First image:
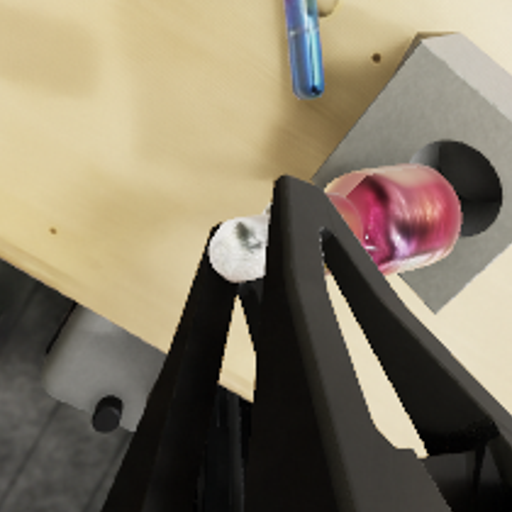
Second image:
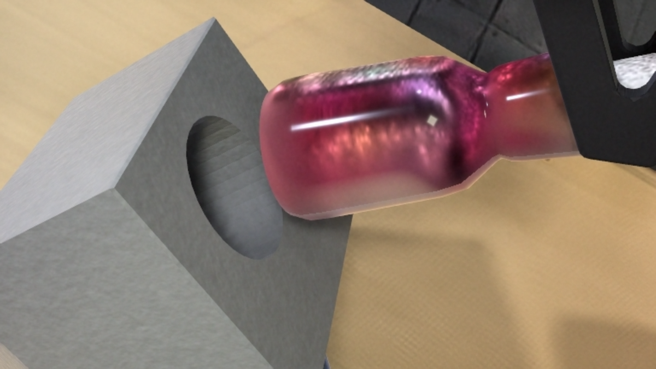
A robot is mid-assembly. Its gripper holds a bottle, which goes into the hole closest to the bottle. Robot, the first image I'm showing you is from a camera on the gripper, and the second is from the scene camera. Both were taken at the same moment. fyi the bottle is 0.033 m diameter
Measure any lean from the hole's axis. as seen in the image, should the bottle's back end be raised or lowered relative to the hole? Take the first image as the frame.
it should be lowered.

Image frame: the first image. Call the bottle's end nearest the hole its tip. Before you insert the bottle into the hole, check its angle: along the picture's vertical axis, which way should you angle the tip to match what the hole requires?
Up

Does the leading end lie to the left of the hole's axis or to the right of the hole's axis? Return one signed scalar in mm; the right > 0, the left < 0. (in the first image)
-7.4

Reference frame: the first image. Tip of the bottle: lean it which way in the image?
Left

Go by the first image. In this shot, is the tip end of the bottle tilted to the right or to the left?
It's tilted to the right.

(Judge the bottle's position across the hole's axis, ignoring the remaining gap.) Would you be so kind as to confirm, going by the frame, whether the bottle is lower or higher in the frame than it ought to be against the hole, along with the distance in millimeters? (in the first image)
Lower, 6.6 mm
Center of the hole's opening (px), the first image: (451, 188)
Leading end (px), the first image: (421, 211)
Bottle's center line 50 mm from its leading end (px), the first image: (334, 229)
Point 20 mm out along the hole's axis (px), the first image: (433, 206)
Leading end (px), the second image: (285, 152)
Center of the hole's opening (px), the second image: (237, 186)
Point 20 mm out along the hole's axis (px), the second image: (310, 152)
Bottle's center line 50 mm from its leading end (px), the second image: (500, 114)
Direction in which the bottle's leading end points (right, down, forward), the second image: [-0.93, 0.15, 0.34]
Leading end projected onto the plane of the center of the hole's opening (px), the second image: (251, 168)
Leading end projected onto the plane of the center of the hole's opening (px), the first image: (431, 202)
